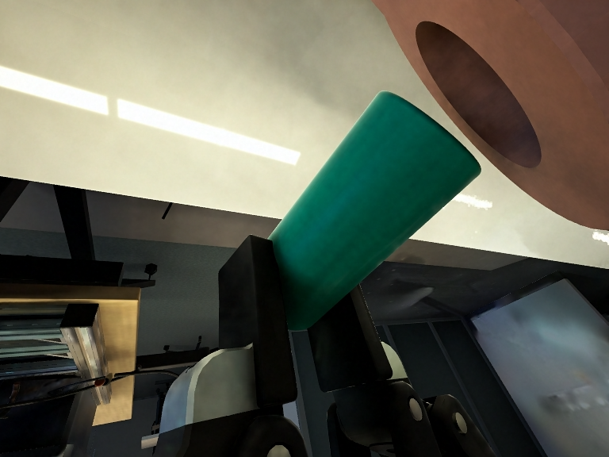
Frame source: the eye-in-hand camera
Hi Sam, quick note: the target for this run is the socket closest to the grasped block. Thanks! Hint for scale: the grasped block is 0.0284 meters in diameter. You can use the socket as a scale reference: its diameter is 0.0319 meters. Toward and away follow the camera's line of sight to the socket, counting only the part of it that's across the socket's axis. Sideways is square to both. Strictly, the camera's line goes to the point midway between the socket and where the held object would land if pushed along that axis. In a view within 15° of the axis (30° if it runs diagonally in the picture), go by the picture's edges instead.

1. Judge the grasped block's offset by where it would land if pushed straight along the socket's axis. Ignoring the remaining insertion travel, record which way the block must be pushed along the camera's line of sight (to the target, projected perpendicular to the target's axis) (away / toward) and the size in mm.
Toward, 8 mm
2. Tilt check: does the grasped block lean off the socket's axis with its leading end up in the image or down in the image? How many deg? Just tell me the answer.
up, 10 degrees
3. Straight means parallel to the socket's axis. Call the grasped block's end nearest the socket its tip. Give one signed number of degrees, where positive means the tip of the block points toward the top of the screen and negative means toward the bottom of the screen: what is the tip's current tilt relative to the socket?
10
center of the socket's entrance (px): [471, 99]
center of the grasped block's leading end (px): [429, 130]
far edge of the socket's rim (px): [456, 111]
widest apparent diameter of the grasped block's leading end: 131 px
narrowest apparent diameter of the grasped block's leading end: 20 px
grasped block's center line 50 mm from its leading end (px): [301, 270]
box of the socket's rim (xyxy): [415, 21, 541, 167]
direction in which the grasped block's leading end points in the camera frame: [0.58, -0.70, -0.42]
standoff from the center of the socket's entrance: 7 mm
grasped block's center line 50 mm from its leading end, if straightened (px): [284, 247]
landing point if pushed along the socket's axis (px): [461, 104]
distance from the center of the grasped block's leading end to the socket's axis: 8 mm
